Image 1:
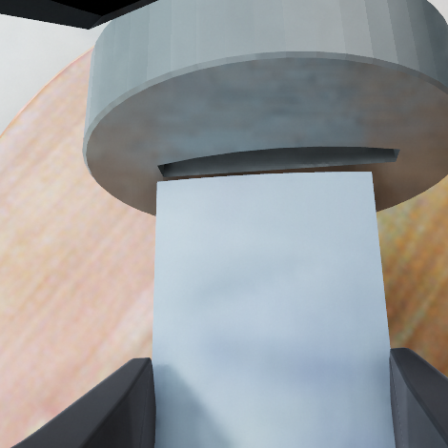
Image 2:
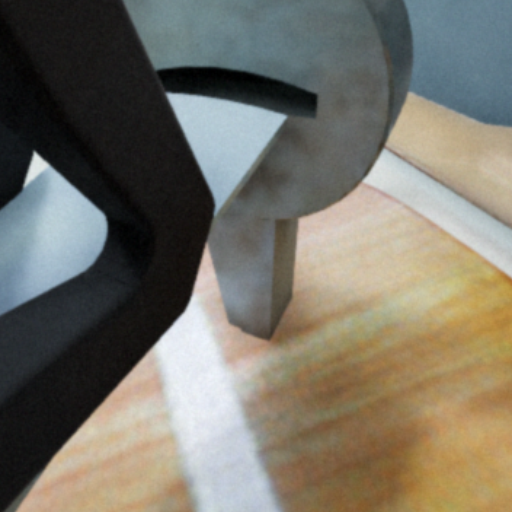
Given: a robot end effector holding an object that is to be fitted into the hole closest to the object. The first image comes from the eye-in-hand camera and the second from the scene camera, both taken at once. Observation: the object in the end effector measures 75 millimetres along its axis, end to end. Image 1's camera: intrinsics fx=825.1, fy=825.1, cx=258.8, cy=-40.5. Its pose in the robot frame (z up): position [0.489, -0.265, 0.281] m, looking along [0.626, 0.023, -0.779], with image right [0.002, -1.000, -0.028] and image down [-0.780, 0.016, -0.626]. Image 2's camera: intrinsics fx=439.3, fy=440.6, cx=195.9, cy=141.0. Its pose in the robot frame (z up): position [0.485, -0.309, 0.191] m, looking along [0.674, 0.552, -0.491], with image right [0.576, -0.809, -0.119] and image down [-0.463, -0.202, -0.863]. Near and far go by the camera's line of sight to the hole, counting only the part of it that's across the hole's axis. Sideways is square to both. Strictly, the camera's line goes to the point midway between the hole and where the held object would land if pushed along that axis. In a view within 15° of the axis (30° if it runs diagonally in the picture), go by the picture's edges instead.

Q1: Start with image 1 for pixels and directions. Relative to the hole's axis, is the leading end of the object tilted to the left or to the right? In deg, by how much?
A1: Right, 1.0 degrees
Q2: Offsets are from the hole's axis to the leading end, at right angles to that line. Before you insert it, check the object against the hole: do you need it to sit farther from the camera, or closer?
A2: Closer
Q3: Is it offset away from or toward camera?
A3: Away
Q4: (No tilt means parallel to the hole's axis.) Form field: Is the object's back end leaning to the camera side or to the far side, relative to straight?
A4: The back end leans 8.6° to the far side.
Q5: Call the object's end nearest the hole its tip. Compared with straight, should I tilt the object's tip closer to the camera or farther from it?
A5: Farther from the camera.
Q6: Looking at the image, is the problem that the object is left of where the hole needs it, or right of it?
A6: It's left of it.
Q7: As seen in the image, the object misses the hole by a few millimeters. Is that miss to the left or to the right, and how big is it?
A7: To the left, 2.5 mm
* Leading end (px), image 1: (264, 177)
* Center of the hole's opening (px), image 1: (278, 159)
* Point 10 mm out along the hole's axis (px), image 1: (282, 220)
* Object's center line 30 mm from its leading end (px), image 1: (272, 387)
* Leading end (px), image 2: (203, 103)
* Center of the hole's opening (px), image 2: (216, 86)
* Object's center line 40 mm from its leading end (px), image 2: (50, 264)
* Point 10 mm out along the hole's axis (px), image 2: (187, 109)
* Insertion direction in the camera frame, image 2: [0.53, -0.47, 0.70]
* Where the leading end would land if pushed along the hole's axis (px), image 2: (207, 100)
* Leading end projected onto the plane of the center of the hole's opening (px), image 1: (263, 168)
